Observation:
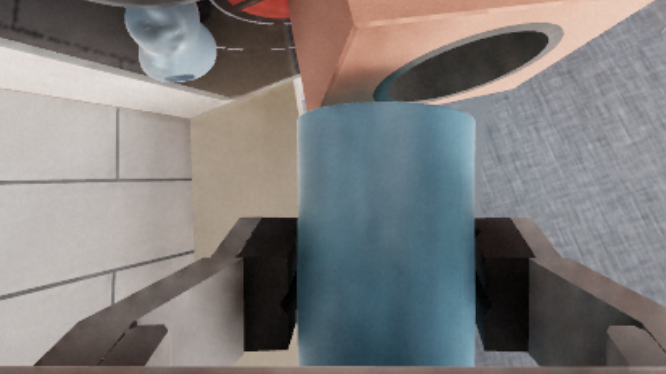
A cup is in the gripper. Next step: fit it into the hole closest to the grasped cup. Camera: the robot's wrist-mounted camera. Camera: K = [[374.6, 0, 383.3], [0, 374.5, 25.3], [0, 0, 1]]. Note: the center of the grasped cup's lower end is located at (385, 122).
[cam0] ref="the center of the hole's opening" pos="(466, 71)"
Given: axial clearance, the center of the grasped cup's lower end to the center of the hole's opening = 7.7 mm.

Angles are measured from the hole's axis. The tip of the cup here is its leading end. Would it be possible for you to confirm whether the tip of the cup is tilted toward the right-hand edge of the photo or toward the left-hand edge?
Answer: It is tilted toward the right-hand edge.

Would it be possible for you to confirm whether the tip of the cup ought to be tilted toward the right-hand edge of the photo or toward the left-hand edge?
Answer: It ought to be tilted toward the left-hand edge.

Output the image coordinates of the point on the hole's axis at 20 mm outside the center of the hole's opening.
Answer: (496, 146)

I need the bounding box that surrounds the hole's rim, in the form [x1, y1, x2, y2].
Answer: [387, 31, 548, 101]

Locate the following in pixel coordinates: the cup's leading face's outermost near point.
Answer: (366, 101)

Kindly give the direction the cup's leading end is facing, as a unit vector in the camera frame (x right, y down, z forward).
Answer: [0.00, -0.90, 0.43]

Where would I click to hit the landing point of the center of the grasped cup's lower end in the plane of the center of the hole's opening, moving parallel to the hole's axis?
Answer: (377, 93)

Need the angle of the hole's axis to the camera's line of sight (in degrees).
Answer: 75°

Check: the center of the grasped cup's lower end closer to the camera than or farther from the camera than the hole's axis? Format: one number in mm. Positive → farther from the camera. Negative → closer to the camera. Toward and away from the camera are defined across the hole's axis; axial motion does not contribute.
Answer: -6.2

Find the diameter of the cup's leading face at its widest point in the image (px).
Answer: 177 px

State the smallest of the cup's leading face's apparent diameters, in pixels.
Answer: 36 px

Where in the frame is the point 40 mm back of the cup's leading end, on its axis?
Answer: (386, 326)

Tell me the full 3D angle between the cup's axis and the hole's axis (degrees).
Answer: 15°
